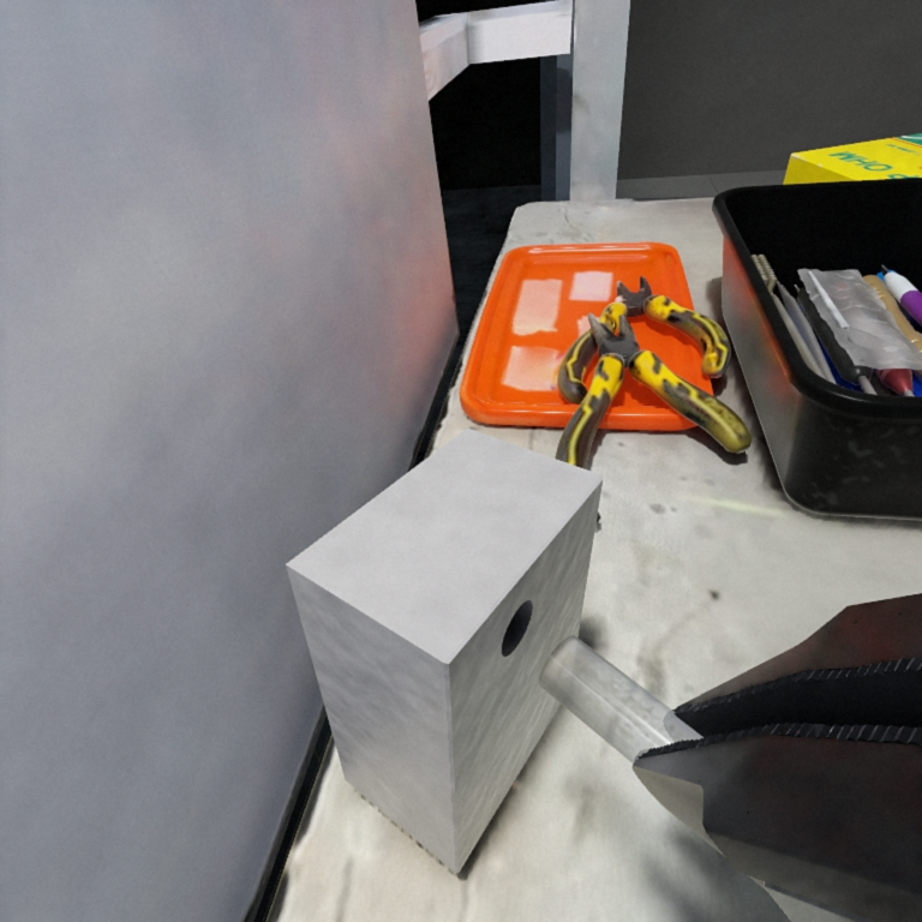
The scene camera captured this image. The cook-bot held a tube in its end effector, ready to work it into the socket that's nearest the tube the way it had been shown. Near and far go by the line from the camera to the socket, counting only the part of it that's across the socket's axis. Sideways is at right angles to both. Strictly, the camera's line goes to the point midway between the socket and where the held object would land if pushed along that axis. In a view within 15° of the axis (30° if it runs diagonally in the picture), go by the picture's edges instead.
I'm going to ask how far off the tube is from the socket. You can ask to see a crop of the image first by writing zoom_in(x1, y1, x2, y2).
zoom_in(420, 520, 740, 840)
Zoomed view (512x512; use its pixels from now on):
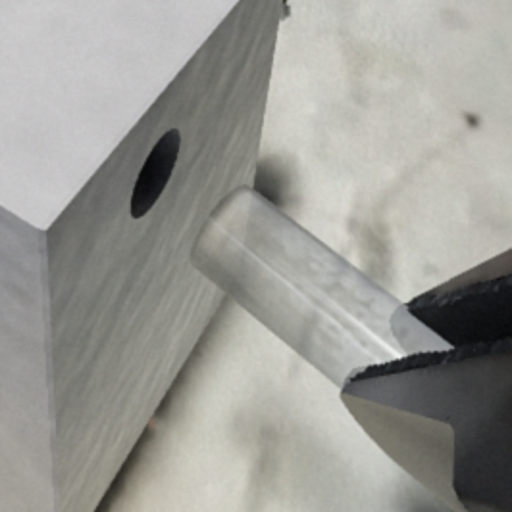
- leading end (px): [221, 225]
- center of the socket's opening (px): [156, 173]
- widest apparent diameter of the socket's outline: 99 px
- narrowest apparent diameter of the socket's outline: 29 px
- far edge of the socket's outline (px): [168, 180]
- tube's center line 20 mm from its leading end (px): [382, 353]
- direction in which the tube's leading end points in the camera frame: [-0.68, -0.41, 0.60]
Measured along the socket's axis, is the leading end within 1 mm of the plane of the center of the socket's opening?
no
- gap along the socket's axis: 9.4 mm
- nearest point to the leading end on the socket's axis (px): [228, 212]
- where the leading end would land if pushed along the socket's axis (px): [148, 185]
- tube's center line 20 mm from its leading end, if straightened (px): [400, 323]
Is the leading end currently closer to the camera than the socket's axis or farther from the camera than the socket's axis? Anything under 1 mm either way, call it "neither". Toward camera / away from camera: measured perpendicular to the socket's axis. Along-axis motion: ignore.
neither
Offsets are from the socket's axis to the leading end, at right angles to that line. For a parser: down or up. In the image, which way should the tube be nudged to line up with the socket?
up
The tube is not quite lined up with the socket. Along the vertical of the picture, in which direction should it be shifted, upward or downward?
Upward
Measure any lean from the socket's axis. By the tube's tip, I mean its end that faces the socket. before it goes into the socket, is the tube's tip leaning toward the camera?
no
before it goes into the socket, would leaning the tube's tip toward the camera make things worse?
no
